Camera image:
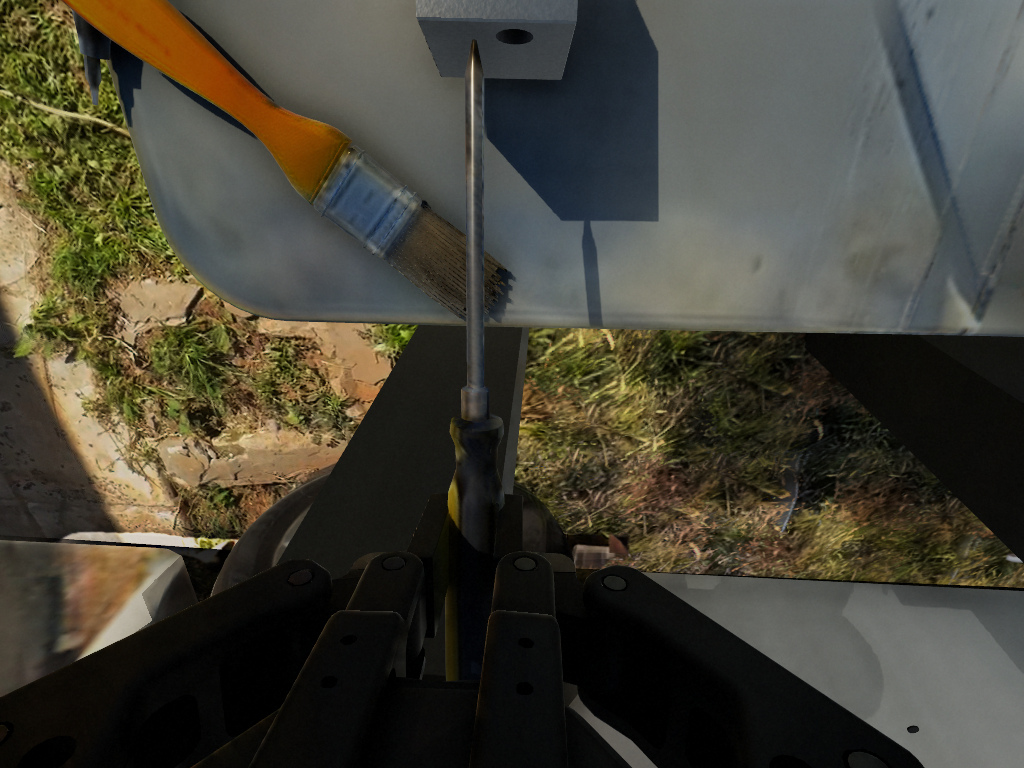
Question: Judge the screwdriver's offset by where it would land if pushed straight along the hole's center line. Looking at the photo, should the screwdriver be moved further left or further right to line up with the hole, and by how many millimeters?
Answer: Further right, 10 mm

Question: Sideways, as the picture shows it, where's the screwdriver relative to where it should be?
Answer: Too far left

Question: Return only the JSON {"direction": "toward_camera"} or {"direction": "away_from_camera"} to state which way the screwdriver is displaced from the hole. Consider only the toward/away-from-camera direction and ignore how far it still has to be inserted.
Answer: {"direction": "toward_camera"}

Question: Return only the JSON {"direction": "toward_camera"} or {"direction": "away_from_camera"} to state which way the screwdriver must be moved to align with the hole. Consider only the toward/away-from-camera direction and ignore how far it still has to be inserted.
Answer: {"direction": "away_from_camera"}
